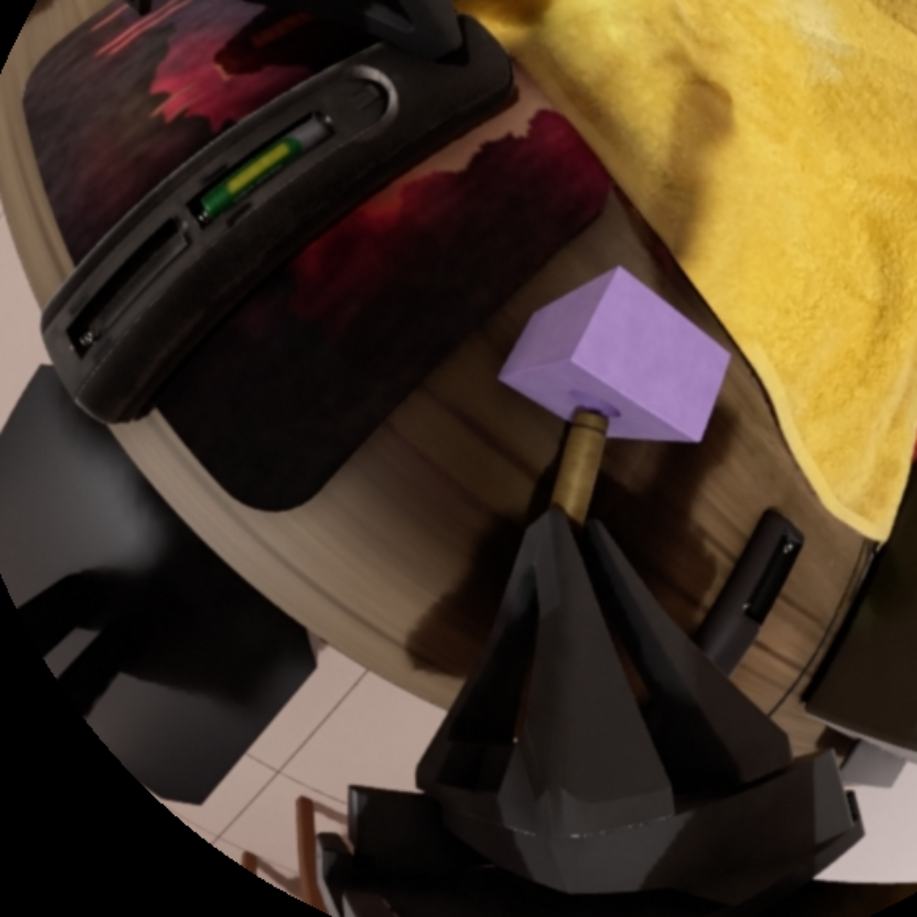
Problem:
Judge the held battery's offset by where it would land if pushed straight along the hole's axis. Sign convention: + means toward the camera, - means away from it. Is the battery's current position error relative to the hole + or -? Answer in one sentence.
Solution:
The error is -.

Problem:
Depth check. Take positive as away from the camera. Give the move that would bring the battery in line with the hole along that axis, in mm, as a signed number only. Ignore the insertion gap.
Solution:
-4.9

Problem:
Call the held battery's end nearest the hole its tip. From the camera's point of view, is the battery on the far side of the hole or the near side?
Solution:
The far side

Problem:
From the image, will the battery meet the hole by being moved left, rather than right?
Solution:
Yes

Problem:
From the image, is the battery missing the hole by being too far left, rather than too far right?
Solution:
No

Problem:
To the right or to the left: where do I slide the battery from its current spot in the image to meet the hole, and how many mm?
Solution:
To the left, 0.7 mm

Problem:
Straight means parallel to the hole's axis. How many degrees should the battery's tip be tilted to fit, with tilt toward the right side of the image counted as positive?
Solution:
10.3°
